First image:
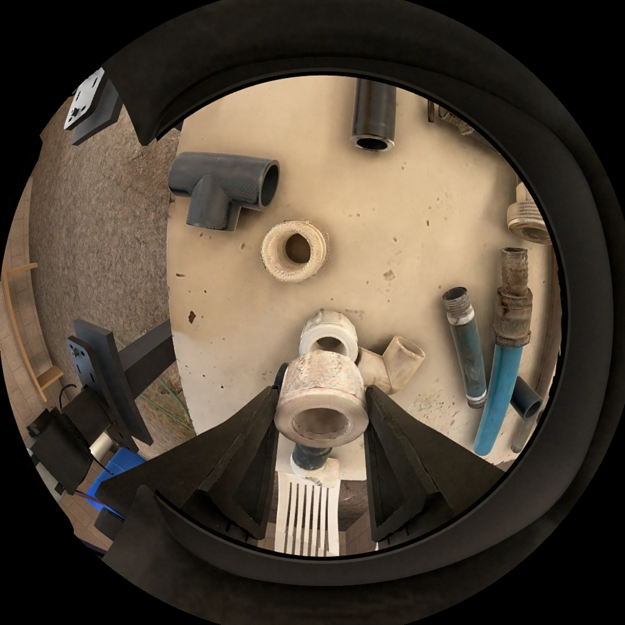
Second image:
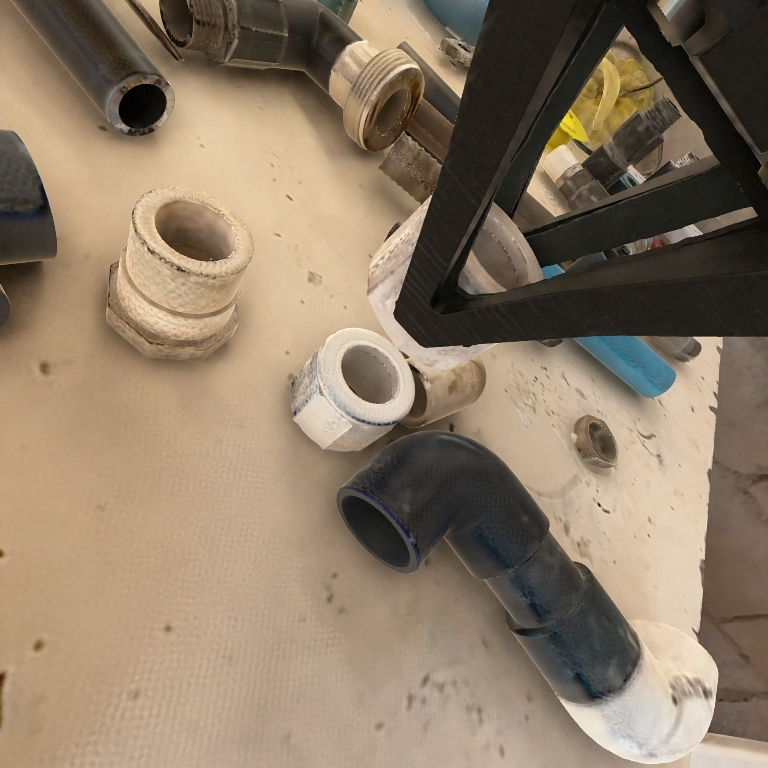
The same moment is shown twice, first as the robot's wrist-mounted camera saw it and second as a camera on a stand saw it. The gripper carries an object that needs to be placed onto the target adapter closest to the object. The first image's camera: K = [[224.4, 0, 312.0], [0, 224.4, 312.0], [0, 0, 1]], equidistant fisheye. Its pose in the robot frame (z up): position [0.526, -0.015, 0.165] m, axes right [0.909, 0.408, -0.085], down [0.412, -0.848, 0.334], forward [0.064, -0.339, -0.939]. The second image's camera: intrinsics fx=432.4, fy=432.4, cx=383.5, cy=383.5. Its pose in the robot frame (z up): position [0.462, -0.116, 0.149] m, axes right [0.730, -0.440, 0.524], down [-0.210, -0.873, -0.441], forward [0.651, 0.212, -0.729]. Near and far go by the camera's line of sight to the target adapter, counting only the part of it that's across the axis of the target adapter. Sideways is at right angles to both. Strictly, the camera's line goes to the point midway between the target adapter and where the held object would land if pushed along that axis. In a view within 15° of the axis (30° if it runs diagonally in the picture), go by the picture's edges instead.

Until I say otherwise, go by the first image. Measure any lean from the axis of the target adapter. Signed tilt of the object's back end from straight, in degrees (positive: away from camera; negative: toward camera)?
+6°
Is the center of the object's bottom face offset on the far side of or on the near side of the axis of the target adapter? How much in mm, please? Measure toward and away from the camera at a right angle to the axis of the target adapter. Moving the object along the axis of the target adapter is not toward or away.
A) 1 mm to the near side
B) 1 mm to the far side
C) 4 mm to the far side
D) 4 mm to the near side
D
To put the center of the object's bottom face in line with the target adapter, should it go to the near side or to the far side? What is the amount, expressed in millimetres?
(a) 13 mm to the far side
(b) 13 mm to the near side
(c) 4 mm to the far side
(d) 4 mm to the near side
c
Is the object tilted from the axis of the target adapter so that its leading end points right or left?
left
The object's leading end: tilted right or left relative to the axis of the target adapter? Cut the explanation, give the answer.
left
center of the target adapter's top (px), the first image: (328, 352)
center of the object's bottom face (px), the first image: (322, 381)
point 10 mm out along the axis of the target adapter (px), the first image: (327, 360)
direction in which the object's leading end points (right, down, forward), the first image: [0.06, -0.43, 0.90]
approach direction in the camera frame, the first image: [0.08, -0.33, 0.94]
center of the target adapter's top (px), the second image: (370, 373)
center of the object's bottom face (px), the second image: (422, 308)
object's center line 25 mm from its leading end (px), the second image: (492, 255)
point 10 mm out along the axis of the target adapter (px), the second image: (386, 359)
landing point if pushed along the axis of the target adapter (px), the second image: (359, 368)
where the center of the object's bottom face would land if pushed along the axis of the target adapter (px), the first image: (325, 347)
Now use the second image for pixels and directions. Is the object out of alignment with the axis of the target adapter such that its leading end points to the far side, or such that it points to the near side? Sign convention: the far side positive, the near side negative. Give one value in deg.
-2
